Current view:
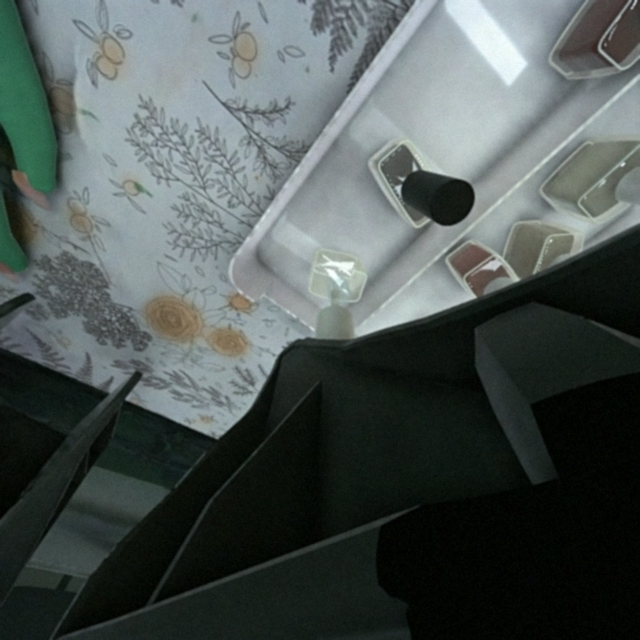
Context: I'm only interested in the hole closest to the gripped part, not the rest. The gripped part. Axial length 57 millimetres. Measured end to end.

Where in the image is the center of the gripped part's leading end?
(335, 290)
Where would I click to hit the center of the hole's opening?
(339, 297)
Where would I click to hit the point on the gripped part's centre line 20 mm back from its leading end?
(335, 312)
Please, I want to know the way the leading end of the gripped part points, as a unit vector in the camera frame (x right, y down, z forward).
[0.06, -0.56, 0.83]
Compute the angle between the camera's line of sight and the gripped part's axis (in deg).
28
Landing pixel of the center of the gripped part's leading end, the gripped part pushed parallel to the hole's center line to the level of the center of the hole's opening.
(335, 287)
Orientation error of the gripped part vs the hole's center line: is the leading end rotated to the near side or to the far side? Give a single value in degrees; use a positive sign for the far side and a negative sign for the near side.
-1
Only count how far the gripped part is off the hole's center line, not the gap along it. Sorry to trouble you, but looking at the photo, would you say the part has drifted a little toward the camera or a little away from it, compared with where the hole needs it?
toward
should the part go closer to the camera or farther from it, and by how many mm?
farther from the camera, 5.9 mm
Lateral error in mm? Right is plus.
-1.5 mm
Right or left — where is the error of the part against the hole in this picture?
Left
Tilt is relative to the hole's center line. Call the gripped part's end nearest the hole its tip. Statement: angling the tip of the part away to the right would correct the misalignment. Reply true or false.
false
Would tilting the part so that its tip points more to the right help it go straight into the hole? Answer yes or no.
no
